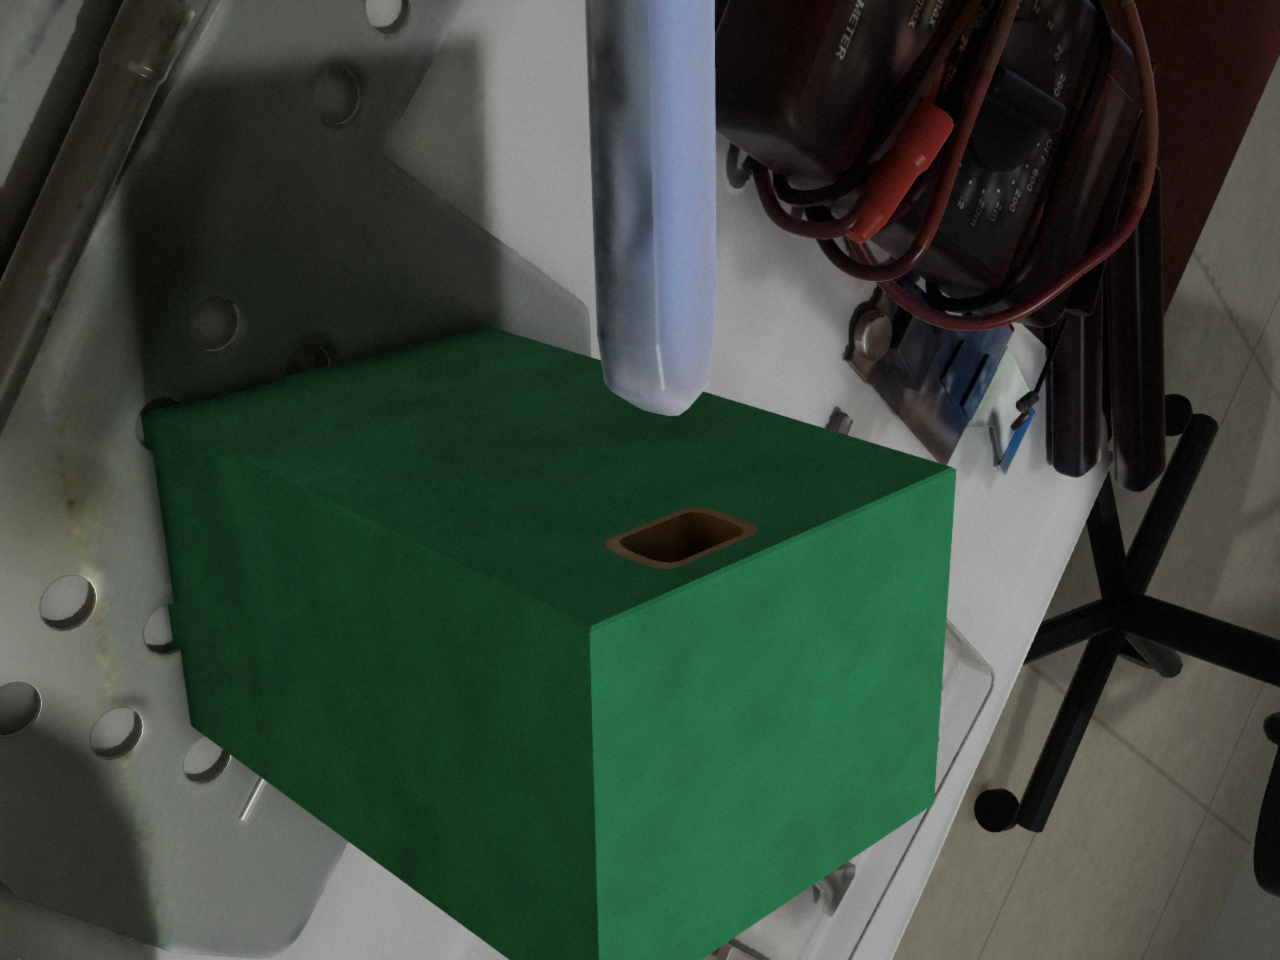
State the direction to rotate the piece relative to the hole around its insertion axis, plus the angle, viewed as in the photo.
clockwise, 9°

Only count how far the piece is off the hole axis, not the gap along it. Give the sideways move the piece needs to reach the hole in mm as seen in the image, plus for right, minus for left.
+2 mm
